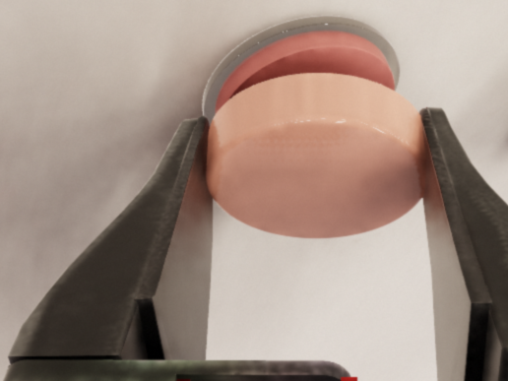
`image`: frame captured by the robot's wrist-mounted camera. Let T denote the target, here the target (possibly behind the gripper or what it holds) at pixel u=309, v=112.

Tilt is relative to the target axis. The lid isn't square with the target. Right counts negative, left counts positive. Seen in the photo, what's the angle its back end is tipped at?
15°
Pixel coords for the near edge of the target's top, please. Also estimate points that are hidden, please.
(288, 55)
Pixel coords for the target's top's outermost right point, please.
(395, 81)
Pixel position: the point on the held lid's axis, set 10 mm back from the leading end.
(317, 174)
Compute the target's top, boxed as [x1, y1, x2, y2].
[219, 46, 395, 168]
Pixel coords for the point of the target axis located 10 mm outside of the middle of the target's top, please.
(319, 141)
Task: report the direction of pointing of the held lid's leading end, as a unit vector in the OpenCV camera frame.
[0.01, -0.78, 0.63]
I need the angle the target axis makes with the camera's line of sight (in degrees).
53°
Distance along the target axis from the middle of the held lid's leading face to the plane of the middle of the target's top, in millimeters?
9.7 mm
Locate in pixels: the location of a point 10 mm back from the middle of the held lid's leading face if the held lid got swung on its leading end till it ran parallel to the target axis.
(327, 172)
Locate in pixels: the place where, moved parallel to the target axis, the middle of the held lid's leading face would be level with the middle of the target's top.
(306, 113)
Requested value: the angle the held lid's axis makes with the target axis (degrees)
15°
